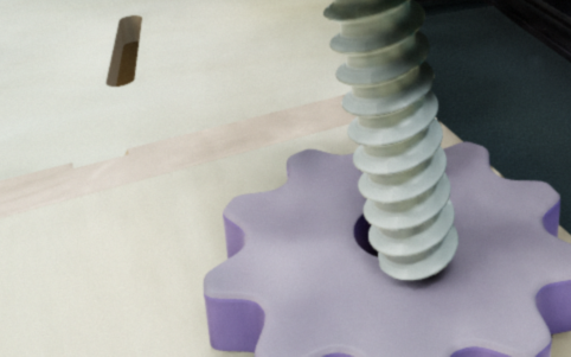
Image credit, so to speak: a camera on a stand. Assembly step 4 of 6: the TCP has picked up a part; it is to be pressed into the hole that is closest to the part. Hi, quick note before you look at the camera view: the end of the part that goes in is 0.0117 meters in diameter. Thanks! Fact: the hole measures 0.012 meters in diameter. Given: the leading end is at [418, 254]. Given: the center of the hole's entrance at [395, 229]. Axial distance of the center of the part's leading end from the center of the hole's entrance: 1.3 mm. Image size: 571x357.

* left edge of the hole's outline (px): [353, 229]
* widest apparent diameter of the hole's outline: 84 px
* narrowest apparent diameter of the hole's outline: 55 px
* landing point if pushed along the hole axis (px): [418, 262]
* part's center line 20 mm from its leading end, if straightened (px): [417, 121]
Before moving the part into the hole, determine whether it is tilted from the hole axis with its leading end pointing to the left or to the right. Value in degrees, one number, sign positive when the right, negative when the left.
8
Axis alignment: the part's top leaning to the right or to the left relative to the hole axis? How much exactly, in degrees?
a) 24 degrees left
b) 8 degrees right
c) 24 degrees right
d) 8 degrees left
d
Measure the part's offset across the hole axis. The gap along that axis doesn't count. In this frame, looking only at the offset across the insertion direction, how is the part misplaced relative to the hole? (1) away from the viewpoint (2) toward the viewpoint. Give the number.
2
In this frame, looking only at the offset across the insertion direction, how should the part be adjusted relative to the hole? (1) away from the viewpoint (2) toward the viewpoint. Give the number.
1
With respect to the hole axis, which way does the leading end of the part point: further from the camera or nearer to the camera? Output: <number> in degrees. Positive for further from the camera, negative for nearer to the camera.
1
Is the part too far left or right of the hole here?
right
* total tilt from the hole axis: 8 degrees
